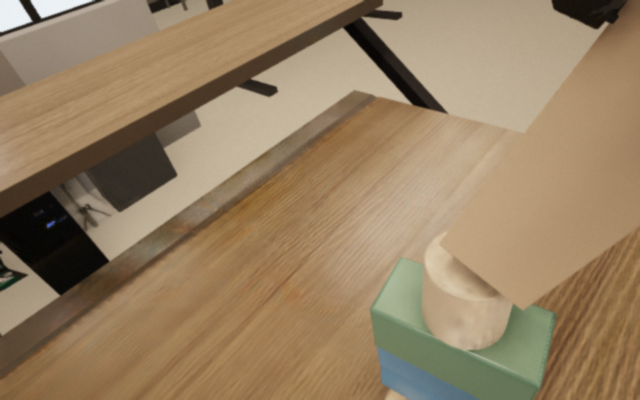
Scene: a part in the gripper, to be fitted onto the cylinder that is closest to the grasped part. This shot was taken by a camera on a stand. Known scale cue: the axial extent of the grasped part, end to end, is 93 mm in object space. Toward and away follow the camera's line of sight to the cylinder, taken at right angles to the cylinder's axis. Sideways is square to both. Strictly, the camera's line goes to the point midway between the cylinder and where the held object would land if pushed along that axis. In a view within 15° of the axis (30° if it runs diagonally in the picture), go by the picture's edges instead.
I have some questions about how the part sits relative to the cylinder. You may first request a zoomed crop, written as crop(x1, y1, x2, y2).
crop(320, 80, 640, 400)
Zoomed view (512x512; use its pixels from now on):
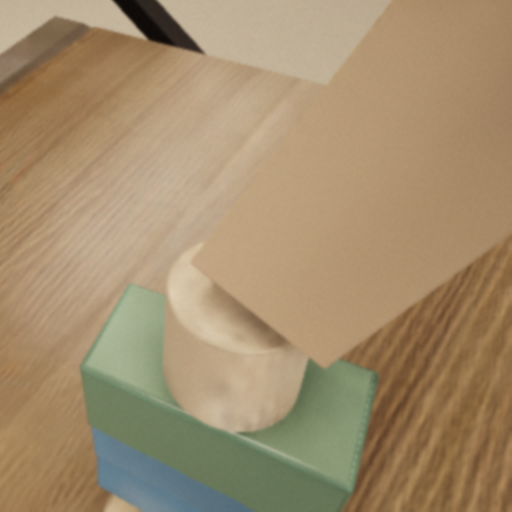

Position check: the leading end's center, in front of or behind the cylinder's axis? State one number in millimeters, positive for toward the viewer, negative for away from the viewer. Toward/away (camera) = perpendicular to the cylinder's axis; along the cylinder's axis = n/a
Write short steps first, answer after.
Leading end at (277, 283), cylinder at (241, 288)
Gap along the axis ≈ 8.3 mm
Pushed straight on, it lands at (271, 310)
Its miss has a component of 15.2 px toward the viewer
Scale that way ≈ 4.0 px/mm
Offset = 15.2 / 4.0 = 3.8 mm
So: +3.8

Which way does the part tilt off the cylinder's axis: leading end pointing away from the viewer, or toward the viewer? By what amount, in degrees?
Away, 3°

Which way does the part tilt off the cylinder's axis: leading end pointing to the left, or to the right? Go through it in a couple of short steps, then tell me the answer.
Leading end at (277, 283)
50 mm back along its center line: (489, 79)
If it were straight, that would be at (330, 36)
The difference has a component of 166.2 px to the right
At about 9.55 px/mm, that's 166.2 / 9.55 = 17.4 mm
Its back end leans asin(17.4 / 50) = 20° that way, so its leading end points to the left
So: Left

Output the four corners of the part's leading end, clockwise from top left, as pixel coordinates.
(237, 209), (365, 301), (323, 370), (188, 264)

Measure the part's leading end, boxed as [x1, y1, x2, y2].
[188, 209, 365, 370]

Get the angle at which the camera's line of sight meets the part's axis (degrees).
43°

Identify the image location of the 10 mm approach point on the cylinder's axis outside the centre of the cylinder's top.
(246, 255)

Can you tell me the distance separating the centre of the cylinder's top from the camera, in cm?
13.1 cm

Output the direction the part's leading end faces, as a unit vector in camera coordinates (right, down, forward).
[-0.14, 0.60, 0.79]

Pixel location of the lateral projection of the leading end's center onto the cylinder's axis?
(245, 260)
